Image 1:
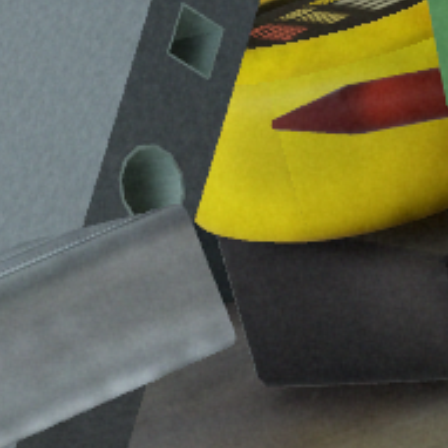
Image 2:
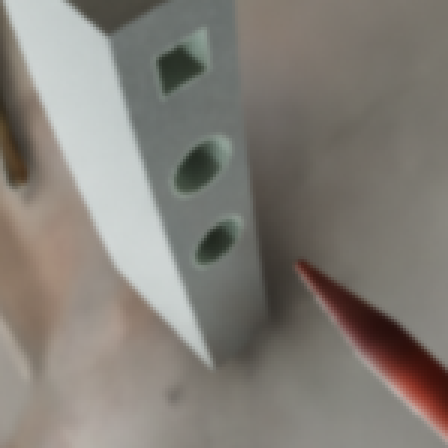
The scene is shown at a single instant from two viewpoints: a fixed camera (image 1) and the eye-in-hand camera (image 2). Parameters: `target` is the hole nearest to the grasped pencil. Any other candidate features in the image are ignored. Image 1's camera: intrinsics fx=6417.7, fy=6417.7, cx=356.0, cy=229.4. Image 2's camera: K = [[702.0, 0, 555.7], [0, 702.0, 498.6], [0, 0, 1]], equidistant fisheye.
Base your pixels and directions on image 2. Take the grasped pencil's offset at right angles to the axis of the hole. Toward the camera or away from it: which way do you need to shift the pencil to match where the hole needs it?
Away
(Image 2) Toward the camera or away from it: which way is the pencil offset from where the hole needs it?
Toward
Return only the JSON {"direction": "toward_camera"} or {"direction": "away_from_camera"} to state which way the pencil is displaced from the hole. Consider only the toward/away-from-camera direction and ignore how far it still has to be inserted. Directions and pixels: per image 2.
{"direction": "toward_camera"}
